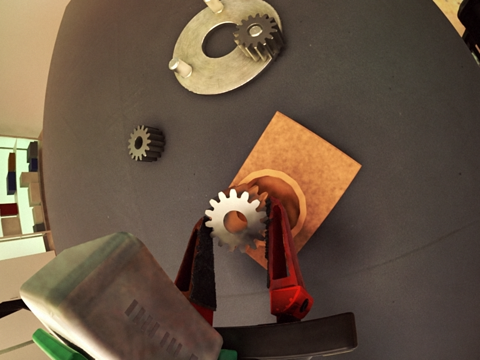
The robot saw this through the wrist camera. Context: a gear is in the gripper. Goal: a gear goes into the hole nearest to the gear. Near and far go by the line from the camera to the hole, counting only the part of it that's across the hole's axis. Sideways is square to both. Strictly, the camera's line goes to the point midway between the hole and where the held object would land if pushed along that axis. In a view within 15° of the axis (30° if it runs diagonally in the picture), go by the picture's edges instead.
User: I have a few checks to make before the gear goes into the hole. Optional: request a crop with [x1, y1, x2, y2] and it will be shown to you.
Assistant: [150, 140, 320, 310]
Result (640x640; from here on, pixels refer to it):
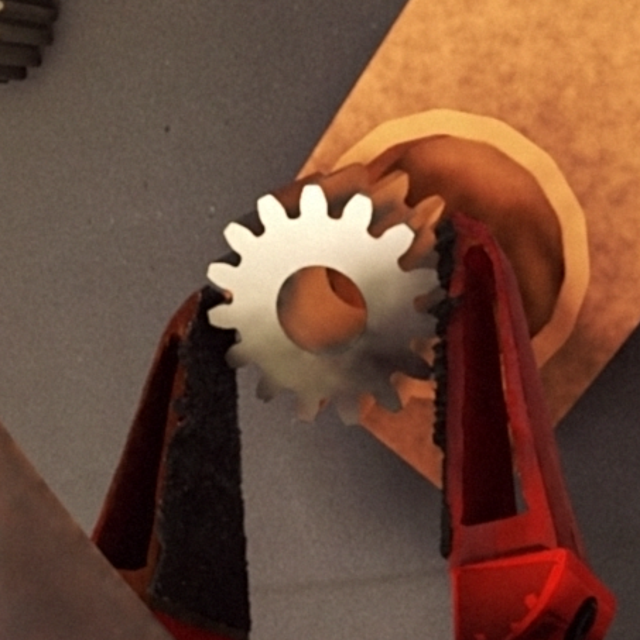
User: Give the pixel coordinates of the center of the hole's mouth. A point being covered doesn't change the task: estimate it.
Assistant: [441, 258]
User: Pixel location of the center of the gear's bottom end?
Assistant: [364, 271]
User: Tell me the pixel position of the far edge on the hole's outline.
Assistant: [336, 300]
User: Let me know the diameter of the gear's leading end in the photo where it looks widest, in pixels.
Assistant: 218 px
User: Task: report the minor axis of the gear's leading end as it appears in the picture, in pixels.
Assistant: 202 px
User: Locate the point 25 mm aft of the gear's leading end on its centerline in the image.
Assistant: [321, 310]
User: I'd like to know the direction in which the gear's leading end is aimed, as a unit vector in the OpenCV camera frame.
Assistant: [0.31, -0.12, 0.94]
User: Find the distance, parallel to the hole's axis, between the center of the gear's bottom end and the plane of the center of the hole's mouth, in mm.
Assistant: 4.9 mm
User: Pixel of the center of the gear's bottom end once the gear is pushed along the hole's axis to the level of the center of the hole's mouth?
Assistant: [373, 268]
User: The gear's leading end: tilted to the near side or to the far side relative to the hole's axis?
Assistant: far side
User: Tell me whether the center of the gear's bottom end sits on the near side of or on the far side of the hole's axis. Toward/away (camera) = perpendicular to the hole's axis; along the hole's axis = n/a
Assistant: far side
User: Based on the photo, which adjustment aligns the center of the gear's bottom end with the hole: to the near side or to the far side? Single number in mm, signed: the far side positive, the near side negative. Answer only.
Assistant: -13.8
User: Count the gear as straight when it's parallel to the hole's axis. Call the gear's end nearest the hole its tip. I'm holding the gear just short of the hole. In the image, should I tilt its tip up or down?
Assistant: Down
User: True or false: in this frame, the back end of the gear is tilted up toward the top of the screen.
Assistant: False
